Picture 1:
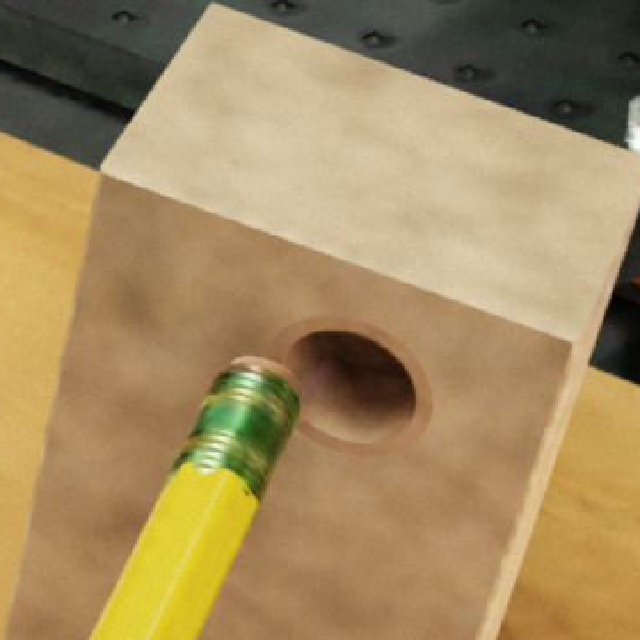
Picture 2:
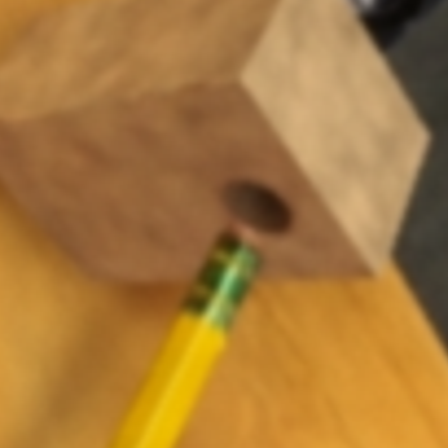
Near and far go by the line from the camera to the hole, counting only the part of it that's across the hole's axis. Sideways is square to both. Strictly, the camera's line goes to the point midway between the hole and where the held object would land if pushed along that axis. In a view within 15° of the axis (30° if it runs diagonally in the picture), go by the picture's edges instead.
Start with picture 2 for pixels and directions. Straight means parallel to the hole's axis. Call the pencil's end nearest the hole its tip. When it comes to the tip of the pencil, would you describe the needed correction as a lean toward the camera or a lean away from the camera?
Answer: Away
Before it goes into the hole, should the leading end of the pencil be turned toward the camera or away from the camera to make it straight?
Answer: away
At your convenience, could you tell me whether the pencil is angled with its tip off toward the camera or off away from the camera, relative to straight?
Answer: Toward
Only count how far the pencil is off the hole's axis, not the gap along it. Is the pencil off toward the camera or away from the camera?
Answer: toward the camera
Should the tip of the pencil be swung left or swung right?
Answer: It should be swung left.
